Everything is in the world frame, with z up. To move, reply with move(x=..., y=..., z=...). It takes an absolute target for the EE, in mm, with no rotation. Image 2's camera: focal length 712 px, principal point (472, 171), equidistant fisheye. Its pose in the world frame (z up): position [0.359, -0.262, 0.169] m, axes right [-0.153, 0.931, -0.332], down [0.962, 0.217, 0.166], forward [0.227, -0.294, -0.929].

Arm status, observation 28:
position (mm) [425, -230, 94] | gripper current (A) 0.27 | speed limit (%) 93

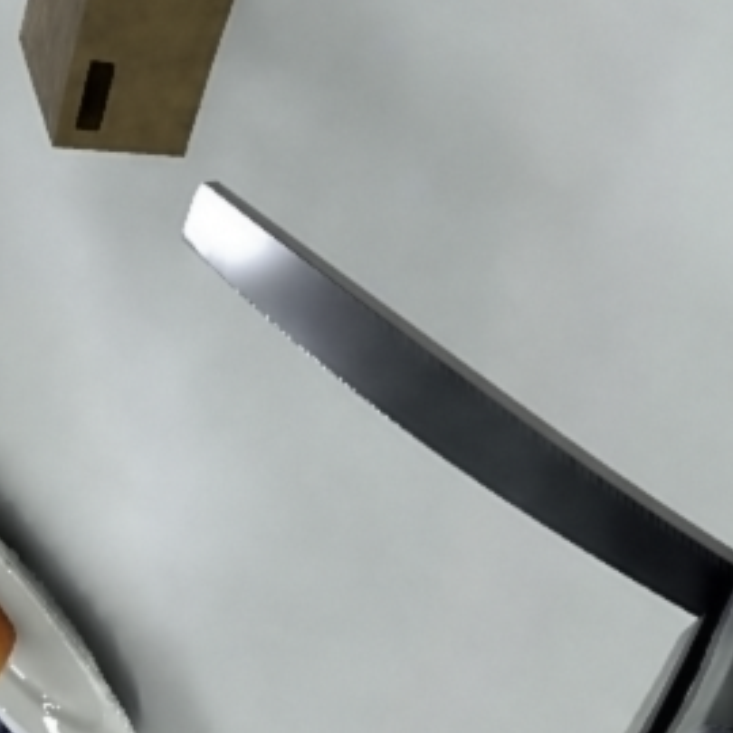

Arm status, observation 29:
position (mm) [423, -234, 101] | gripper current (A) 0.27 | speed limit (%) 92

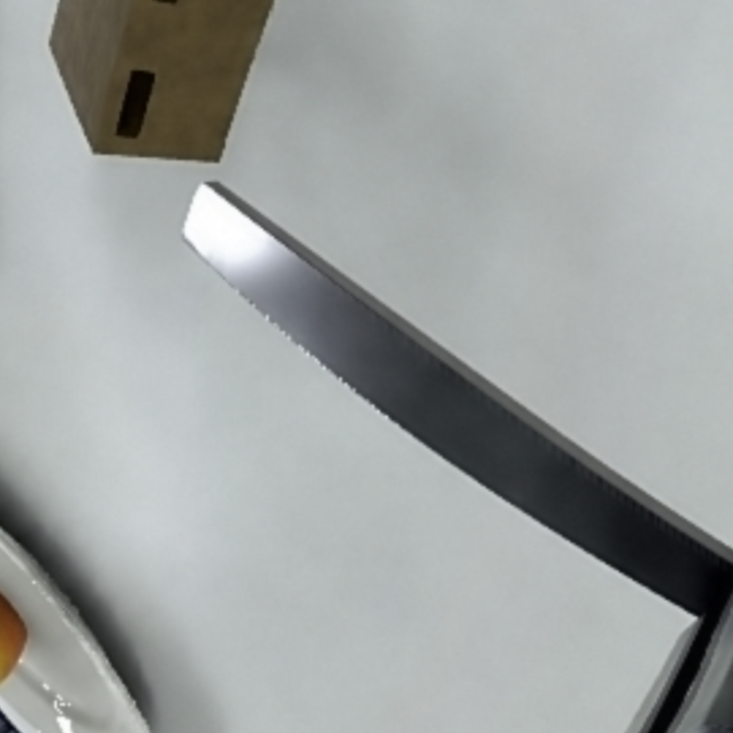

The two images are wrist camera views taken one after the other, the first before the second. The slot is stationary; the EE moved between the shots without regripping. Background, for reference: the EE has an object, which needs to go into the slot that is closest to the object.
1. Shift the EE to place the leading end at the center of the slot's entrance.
move(x=414, y=-264, z=86)
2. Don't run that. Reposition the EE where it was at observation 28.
move(x=425, y=-230, z=94)
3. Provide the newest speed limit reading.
92%
